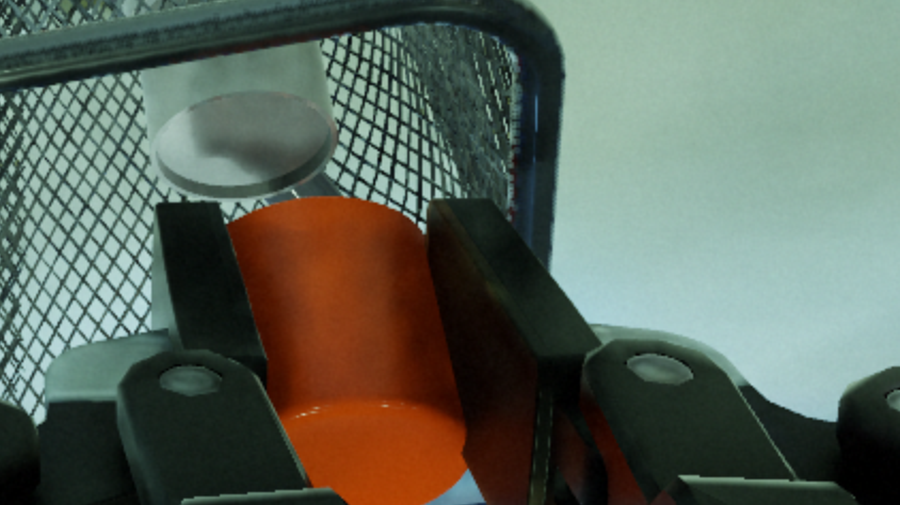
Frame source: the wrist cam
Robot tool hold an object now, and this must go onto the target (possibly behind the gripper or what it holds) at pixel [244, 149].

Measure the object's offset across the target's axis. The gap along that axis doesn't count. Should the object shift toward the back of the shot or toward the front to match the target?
Toward the back
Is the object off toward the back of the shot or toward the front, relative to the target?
Toward the front
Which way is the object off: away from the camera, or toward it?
toward
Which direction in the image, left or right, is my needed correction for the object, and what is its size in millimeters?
Left, 5.2 mm
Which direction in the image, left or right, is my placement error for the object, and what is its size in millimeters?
Right, 5.2 mm
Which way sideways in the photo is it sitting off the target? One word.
right
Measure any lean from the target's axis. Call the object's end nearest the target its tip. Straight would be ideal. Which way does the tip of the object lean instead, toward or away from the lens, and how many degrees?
Away from the lens, 2°
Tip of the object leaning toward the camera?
No
